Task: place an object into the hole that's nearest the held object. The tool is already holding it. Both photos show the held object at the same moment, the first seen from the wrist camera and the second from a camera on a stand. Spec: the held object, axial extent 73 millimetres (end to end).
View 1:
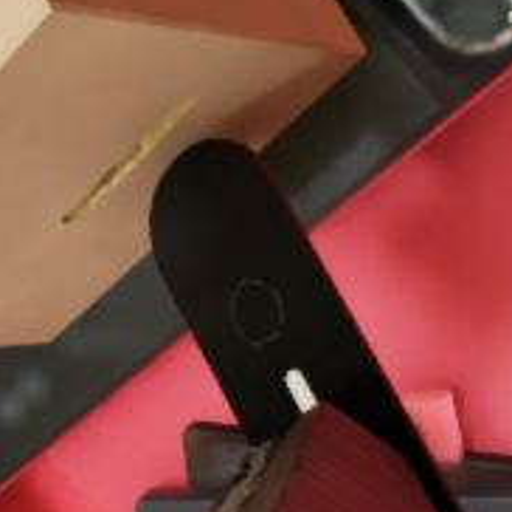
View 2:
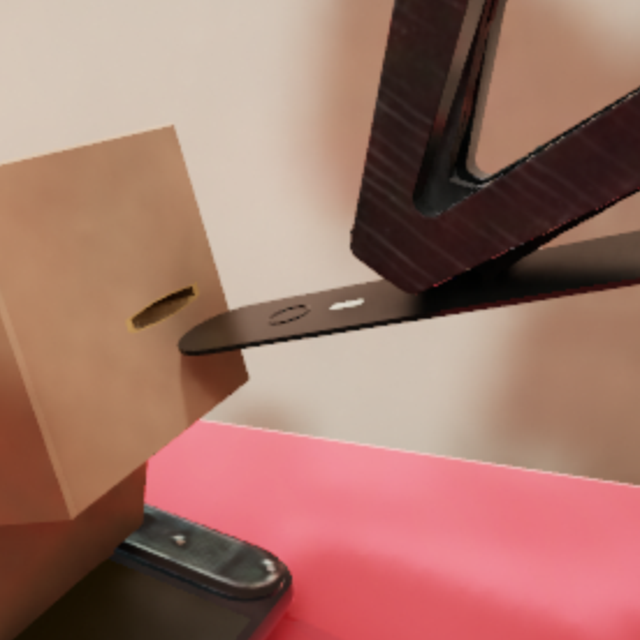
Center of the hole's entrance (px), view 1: (124, 165)
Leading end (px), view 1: (178, 158)
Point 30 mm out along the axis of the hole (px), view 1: (267, 434)
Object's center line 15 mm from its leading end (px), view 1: (248, 287)
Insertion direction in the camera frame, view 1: [-0.42, -0.84, 0.34]
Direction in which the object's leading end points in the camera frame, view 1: [-0.43, -0.85, 0.32]
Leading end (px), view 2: (186, 336)
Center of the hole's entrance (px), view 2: (165, 307)
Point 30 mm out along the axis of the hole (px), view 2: (350, 266)
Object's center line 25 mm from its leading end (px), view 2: (336, 310)
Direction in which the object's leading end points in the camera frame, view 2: [-0.81, 0.13, 0.57]
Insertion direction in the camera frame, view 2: [-0.81, 0.15, 0.57]
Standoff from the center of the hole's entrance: 0.6 mm
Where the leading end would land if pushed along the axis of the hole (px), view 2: (182, 337)
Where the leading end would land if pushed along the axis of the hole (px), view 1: (175, 153)
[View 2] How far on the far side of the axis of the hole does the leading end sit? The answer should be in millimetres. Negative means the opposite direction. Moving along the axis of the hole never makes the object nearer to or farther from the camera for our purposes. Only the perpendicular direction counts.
+3.2
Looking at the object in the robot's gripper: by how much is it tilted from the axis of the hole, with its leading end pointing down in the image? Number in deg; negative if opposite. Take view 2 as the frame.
-1
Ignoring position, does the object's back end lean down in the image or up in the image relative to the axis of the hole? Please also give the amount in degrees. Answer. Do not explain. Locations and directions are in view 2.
1° down
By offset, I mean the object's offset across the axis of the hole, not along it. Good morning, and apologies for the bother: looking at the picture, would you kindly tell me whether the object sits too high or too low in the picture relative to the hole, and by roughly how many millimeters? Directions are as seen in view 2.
Too low, by 5.0 mm
